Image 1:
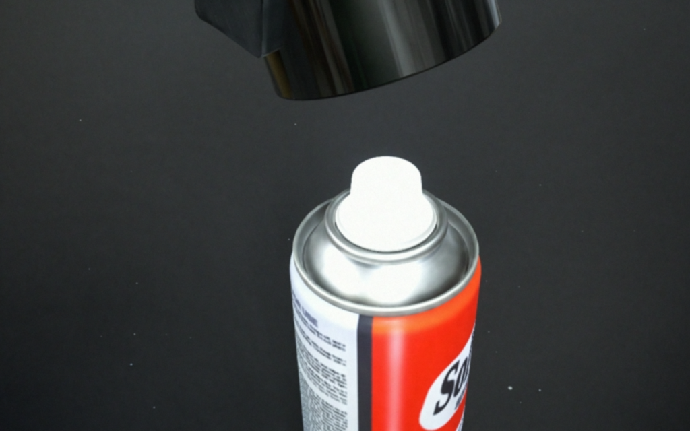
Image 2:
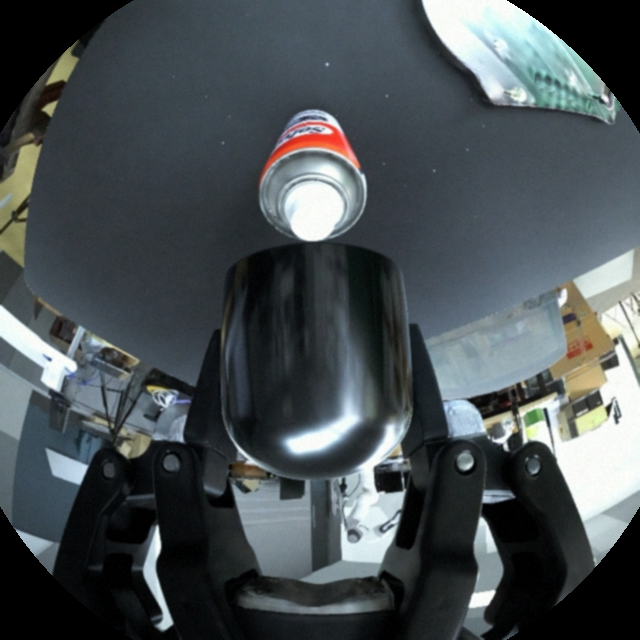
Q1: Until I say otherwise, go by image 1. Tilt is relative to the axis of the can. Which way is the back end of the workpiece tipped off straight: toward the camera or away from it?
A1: The back end is tipped away from the camera.
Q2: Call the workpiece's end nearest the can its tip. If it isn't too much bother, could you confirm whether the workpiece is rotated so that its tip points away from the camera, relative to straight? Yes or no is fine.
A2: No
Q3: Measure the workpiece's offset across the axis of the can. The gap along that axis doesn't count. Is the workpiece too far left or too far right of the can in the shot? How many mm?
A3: Left, 0.9 mm
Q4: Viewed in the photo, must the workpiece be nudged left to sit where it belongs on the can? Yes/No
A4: No
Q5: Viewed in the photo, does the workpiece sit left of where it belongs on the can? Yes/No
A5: Yes
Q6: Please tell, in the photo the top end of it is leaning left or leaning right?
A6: left
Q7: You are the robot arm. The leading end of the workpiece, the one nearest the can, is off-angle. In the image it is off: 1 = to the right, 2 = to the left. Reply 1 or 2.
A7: 1
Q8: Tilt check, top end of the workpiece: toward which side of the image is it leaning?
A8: Left
